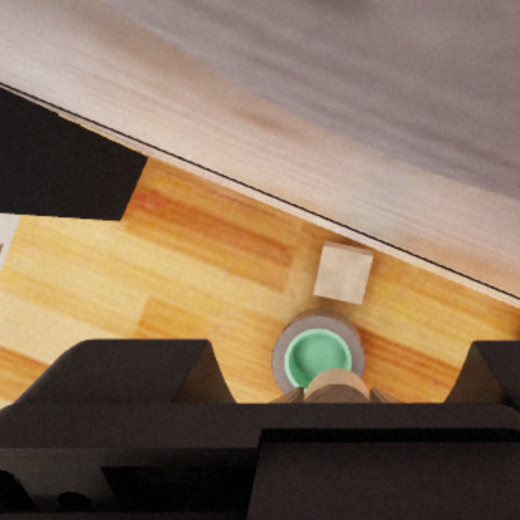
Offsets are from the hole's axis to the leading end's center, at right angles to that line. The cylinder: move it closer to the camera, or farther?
Closer
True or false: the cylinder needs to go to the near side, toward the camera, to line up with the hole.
True
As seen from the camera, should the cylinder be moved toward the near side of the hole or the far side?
near
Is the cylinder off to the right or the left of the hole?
It's off to the right.
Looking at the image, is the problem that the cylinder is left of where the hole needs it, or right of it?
It's right of it.
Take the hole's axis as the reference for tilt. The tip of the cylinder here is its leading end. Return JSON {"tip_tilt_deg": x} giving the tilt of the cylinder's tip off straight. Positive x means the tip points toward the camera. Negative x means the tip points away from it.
{"tip_tilt_deg": -9}
